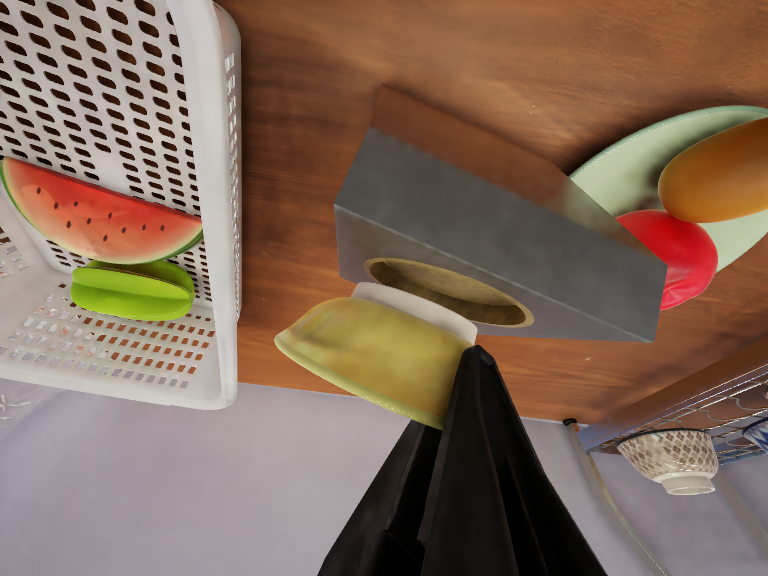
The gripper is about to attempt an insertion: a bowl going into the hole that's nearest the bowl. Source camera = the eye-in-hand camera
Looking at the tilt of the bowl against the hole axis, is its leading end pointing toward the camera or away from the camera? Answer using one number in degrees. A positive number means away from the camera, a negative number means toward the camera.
-0.6
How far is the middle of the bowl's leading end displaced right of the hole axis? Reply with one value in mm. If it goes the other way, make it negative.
-11.5
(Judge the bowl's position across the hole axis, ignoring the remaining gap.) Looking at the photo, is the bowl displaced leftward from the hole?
Yes
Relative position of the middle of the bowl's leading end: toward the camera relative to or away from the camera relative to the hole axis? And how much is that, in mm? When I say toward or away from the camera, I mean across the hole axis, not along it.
Hard to tell from this view: somewhere between 10.0 mm toward and 1.0 mm away. I'd look again from closer, or from another side.
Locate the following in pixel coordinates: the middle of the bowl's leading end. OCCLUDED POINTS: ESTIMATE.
(415, 307)
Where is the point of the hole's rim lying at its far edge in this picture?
(434, 309)
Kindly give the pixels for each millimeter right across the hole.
1.8
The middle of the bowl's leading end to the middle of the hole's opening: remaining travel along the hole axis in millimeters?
12.2 mm
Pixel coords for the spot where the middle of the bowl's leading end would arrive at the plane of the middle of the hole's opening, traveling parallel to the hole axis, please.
(422, 287)
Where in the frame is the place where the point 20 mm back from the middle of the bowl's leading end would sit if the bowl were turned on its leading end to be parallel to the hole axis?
(402, 342)
